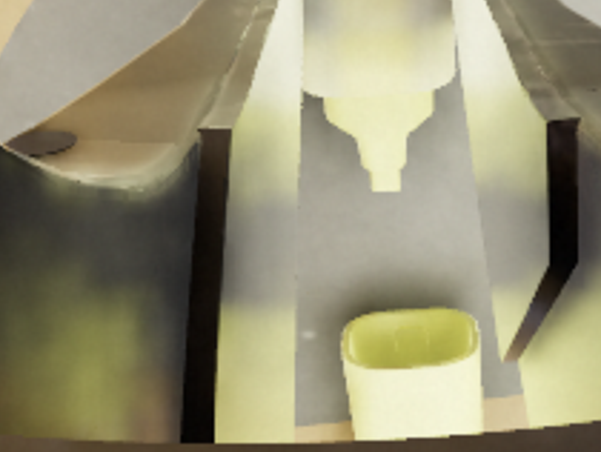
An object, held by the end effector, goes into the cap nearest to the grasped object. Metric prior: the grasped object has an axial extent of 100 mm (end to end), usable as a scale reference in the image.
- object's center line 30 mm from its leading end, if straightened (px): [371, 23]
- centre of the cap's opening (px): [410, 338]
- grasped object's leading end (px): [386, 189]
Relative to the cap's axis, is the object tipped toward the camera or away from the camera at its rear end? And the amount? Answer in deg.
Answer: toward, 3°
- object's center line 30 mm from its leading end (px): [373, 28]
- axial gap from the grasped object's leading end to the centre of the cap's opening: 30.8 mm
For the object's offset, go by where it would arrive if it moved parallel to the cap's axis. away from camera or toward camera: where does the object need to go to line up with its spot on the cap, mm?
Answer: toward camera, 2.9 mm
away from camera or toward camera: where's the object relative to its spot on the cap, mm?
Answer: away from camera, 2.9 mm
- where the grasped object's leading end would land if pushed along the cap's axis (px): [399, 328]
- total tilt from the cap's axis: 3°
